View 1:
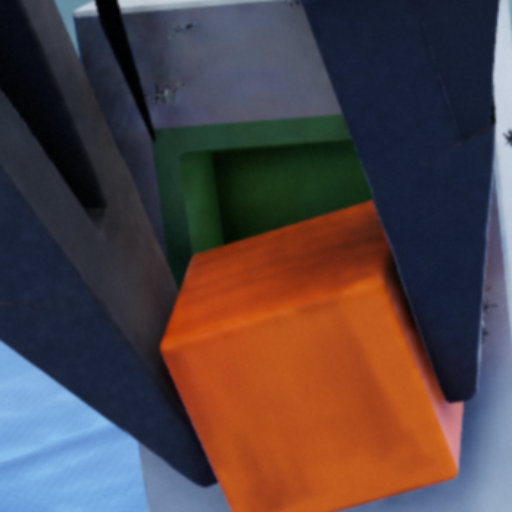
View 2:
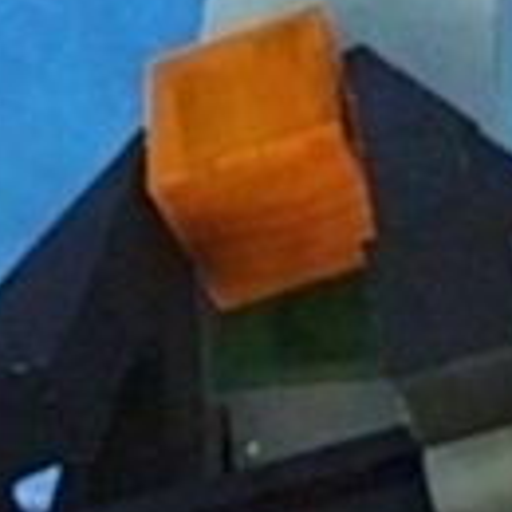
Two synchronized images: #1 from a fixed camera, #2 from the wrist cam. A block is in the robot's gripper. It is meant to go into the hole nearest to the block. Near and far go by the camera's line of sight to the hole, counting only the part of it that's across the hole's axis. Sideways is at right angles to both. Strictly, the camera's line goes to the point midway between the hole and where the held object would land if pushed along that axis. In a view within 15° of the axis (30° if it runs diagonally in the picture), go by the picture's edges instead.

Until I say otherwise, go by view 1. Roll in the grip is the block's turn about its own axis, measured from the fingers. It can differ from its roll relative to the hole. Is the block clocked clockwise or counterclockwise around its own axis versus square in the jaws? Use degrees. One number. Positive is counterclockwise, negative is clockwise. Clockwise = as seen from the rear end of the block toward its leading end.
+1
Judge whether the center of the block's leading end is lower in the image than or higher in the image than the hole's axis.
Lower
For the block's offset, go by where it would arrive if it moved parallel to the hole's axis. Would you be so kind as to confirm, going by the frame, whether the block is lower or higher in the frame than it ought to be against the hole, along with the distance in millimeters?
Lower, 6.5 mm
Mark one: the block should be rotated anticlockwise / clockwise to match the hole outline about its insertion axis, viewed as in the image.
clockwise
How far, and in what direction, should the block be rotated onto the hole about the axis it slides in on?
12 degrees clockwise
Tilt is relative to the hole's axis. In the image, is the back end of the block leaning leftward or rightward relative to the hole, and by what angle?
Rightward, 5°
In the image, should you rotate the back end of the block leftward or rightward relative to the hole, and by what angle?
Leftward, 5°
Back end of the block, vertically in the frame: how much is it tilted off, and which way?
9°, down
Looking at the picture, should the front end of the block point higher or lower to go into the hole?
lower
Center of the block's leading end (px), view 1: [330, 316]
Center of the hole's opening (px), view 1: [301, 252]
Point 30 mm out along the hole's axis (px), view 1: [245, 323]
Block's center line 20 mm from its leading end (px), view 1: [314, 394]
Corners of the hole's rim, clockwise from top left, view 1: [178, 152], [399, 135], [423, 351], [207, 364]
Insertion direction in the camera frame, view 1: [0.13, -0.29, 0.95]
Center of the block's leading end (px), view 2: [303, 216]
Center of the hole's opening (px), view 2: [332, 274]
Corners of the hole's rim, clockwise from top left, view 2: [248, 202], [428, 183], [427, 354], [231, 370]
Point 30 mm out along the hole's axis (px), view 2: [267, 149]
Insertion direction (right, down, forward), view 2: [0.27, 0.63, 0.72]
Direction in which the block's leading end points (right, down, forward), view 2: [0.33, 0.74, 0.59]
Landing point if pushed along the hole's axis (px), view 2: [311, 232]
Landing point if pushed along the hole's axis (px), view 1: [336, 306]
